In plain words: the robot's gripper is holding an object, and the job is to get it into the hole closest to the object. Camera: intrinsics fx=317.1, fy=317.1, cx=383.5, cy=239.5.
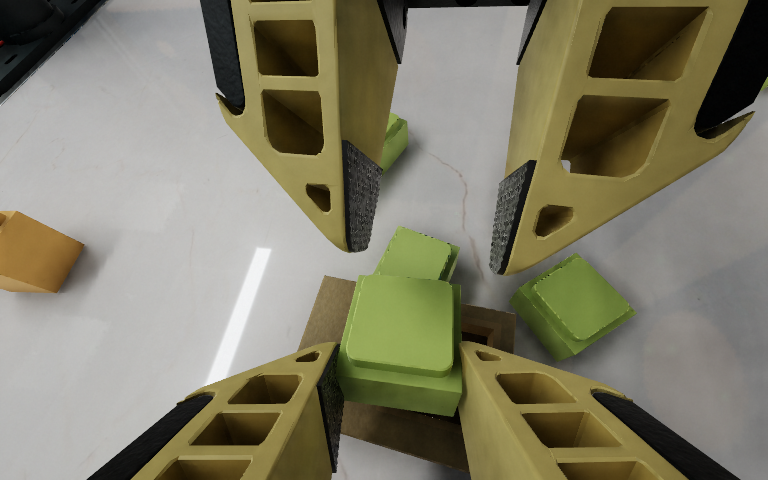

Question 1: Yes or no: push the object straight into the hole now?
No. Tilt the object's back end 4° left and 16° down in the image, pivoting on its leading end. Turn it 7° clockwise, as seen from its back end. Shift the object 12.4 mm right and 1.8 mm down in the image. Then slide it straight in.
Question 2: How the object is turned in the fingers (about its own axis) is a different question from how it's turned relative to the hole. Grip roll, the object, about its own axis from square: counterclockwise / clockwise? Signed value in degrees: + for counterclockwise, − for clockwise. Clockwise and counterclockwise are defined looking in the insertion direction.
-8
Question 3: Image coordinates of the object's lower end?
[402, 355]
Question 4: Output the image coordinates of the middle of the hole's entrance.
[441, 365]
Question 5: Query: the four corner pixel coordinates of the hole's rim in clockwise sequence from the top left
[405, 310], [494, 329], [484, 432], [384, 403]
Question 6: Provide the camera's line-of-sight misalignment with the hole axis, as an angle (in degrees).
8
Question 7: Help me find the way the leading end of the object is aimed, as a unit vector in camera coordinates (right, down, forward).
[0.04, 0.70, 0.72]
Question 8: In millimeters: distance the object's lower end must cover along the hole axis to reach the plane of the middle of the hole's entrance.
Unclear from nearly end-on: roughly 2 to 15 mm. A side view would settle it.
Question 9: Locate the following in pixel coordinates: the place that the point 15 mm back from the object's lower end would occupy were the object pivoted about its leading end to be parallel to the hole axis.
[399, 346]
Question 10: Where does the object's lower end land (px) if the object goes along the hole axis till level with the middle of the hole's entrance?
[404, 360]
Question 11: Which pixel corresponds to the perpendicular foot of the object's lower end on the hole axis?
[442, 360]
